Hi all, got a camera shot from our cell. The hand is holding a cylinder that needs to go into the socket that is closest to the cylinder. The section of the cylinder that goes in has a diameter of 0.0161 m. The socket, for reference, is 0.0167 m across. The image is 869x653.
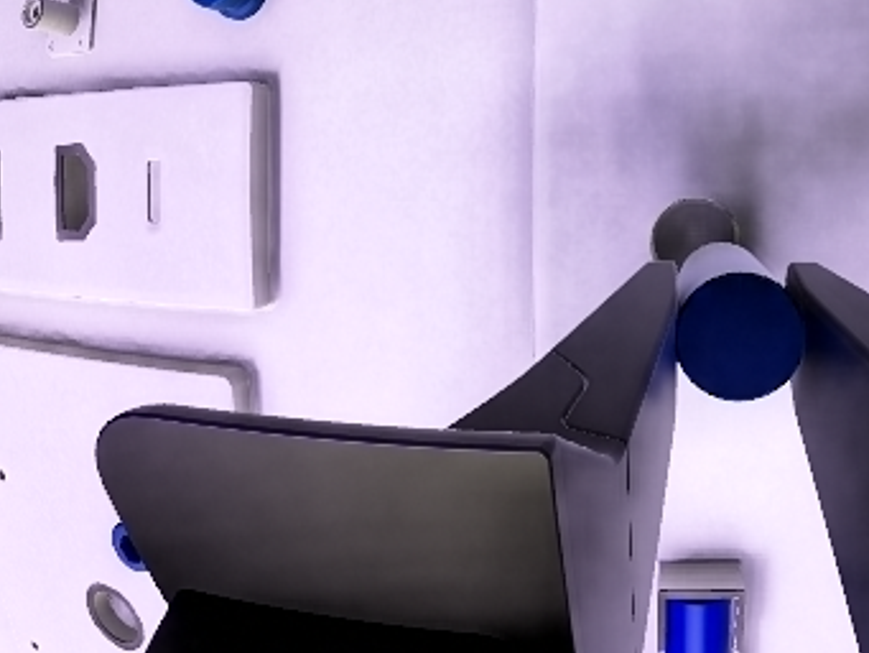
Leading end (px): [720, 285]
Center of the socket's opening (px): [695, 243]
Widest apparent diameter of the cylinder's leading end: 88 px
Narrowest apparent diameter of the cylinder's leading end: 86 px
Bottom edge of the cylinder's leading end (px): [720, 329]
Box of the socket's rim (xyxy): [650, 199, 740, 287]
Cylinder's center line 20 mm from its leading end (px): [727, 302]

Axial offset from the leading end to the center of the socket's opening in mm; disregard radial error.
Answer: Hard to tell when looking along the axis: roughly 0 to 16 mm. A look from the side would settle it.
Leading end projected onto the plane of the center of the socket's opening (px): [719, 283]

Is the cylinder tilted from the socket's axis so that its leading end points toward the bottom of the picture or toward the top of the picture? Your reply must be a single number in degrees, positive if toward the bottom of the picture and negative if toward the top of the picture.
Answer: +1

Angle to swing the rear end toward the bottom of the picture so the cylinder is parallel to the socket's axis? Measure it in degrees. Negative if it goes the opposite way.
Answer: +1

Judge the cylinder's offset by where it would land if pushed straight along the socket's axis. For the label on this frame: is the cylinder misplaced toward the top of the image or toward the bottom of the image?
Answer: Bottom

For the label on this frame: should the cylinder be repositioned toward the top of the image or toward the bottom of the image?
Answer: Top

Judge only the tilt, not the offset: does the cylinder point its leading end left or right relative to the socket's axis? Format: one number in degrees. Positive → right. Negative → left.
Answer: +1
